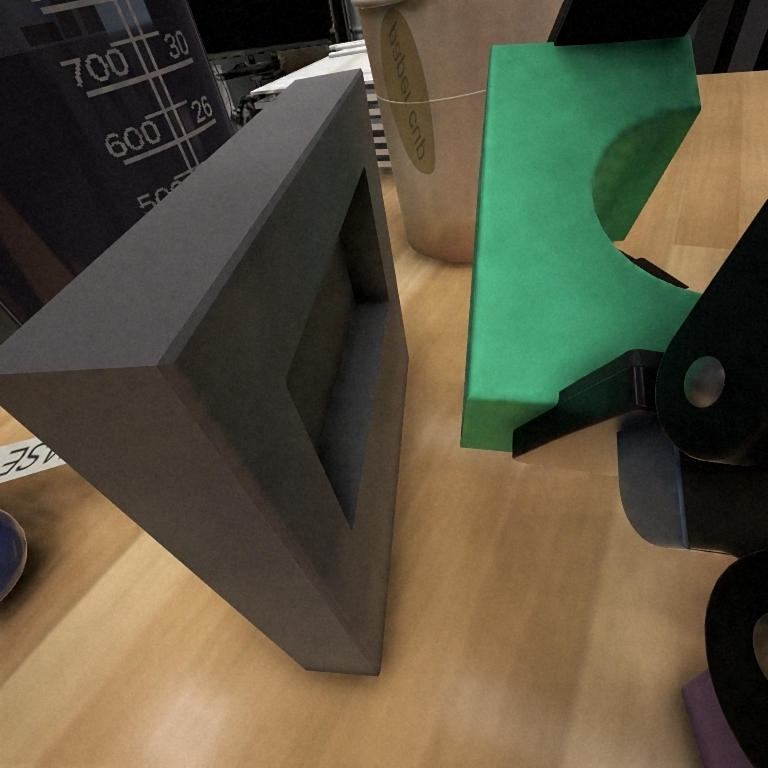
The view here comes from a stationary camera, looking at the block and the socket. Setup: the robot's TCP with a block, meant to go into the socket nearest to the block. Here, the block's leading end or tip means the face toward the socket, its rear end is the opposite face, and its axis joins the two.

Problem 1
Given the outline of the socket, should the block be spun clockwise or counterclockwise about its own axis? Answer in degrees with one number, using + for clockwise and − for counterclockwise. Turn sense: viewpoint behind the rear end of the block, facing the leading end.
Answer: 25.0
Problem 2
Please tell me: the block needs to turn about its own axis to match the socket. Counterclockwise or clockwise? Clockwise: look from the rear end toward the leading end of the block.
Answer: Clockwise
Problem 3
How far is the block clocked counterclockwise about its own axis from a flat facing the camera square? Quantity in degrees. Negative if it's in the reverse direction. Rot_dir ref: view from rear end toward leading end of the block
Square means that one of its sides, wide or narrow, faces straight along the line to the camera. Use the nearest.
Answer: -35.9
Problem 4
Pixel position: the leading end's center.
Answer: (474, 257)
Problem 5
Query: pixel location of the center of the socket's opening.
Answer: (359, 323)
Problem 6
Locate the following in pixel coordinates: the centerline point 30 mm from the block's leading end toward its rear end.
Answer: (629, 260)
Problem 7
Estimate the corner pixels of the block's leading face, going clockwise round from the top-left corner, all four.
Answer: (490, 42), (467, 397), (459, 448), (477, 185)
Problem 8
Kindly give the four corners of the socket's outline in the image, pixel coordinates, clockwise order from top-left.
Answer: (364, 164), (389, 300), (352, 532), (284, 381)
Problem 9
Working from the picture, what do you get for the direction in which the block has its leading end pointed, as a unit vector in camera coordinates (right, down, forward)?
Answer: [-0.98, -0.07, 0.17]
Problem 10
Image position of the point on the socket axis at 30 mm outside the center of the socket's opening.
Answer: (497, 314)
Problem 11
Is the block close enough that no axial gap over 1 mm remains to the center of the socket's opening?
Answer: No
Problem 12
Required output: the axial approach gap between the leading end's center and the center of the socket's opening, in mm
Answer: 25.7 mm
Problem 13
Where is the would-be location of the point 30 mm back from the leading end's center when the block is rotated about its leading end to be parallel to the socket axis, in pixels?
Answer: (631, 242)
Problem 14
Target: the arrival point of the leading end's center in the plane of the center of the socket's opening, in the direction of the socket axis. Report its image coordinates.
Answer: (354, 268)
